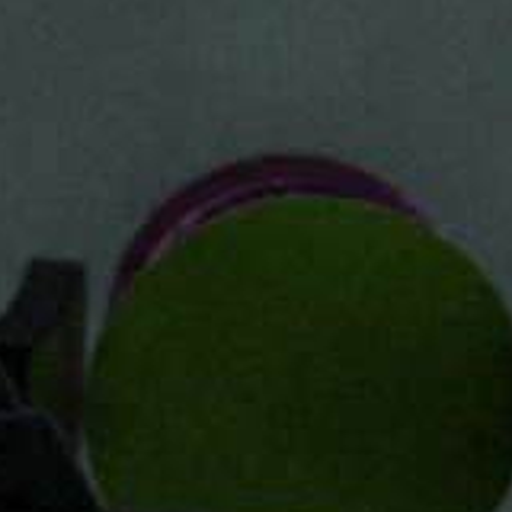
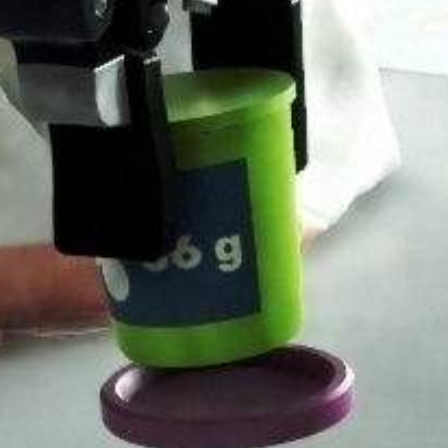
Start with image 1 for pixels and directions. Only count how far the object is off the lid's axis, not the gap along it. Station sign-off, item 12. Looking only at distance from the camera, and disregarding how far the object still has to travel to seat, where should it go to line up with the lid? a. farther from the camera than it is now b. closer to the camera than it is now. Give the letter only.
a

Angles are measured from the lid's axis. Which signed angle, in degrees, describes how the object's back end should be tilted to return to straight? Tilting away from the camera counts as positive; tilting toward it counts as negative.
+4°

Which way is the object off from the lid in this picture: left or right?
right

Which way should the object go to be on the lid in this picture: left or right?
left

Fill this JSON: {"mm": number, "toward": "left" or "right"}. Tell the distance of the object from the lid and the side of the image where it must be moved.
{"mm": 0.9, "toward": "left"}
